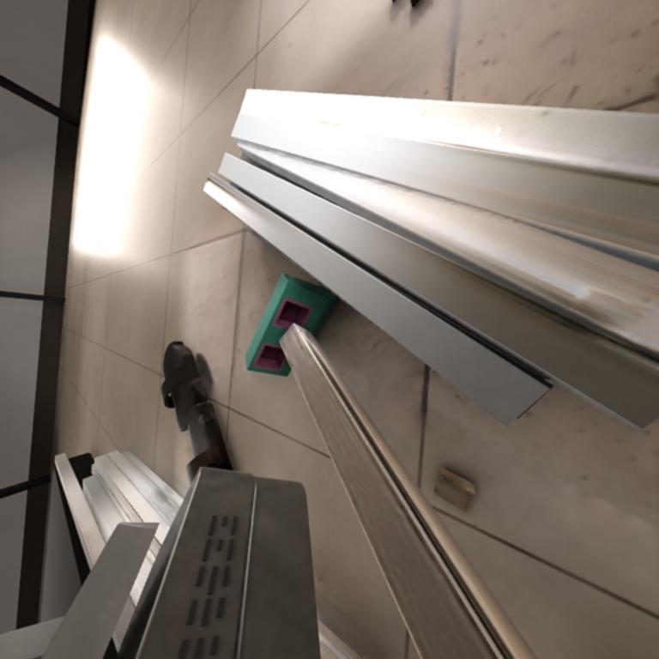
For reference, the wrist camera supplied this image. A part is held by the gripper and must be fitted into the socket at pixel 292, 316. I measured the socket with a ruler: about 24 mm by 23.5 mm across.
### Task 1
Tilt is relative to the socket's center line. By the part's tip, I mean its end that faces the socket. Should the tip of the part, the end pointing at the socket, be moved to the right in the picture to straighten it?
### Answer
Yes

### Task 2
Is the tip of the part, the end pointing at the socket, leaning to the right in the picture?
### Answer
No

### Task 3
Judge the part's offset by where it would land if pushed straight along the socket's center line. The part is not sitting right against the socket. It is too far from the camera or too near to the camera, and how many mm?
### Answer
Too far from the camera, by 16.3 mm.

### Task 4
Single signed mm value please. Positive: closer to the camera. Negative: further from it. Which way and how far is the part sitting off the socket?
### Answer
-16.3

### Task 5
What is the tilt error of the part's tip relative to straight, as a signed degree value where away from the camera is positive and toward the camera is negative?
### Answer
-3.0°

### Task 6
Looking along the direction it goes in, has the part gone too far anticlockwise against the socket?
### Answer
No
